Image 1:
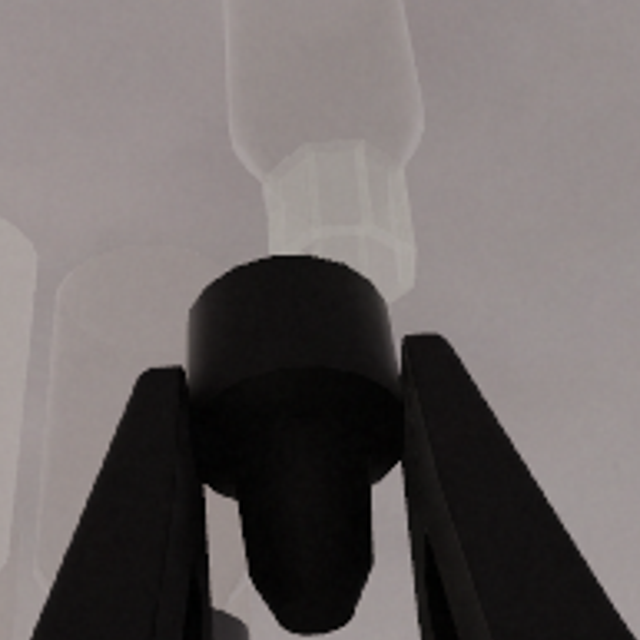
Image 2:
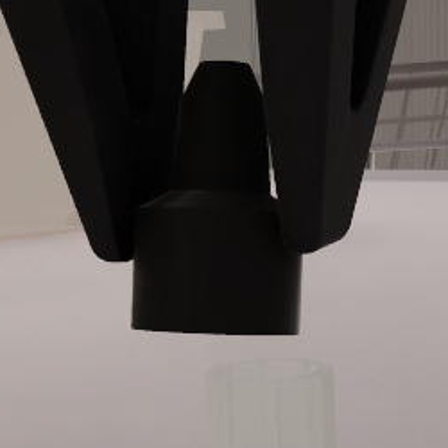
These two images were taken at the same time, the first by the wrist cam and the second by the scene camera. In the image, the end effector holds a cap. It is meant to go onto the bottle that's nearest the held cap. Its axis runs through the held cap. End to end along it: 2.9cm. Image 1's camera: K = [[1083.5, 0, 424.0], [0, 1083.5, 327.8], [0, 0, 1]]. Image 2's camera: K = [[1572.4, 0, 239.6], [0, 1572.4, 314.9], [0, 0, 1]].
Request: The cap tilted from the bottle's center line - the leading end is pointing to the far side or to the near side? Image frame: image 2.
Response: near side

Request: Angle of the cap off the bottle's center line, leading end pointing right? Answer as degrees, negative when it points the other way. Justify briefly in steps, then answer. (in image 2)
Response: Leading end at [215, 332]
20 mm back along its center line: [219, 148]
If it were straight, that would be at [209, 147]
The difference has a component of 9.4 px right
At about 9.29 px/mm, that's 9.4 / 9.29 = 1.0 mm
Its rear end leans asin(1.0 / 20) = 3° that way, so its leading end points left
Answer: -3

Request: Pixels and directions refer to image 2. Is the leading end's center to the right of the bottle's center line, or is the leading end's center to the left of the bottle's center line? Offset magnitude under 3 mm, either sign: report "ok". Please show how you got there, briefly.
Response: Leading end at [215, 332], bottle at [268, 368]
Gap along the axis ≈ 4.3 mm
Pushed straight on, it lands at [216, 370]
Its miss has a component of 52.4 px left
Scale that way ≈ 9.14 px/mm
Offset = 52.4 / 9.14 = 5.7 mm
Answer: left

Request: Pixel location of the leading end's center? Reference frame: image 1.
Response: [289, 330]

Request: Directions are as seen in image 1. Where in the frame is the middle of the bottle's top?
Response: [343, 274]

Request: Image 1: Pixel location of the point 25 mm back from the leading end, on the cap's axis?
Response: [307, 566]

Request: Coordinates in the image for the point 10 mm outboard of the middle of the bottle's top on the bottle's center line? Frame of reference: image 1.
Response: [353, 363]

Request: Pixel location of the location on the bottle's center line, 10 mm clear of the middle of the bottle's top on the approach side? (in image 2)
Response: [266, 278]

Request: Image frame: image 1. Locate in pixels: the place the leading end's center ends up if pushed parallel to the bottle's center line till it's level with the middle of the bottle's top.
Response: [286, 293]
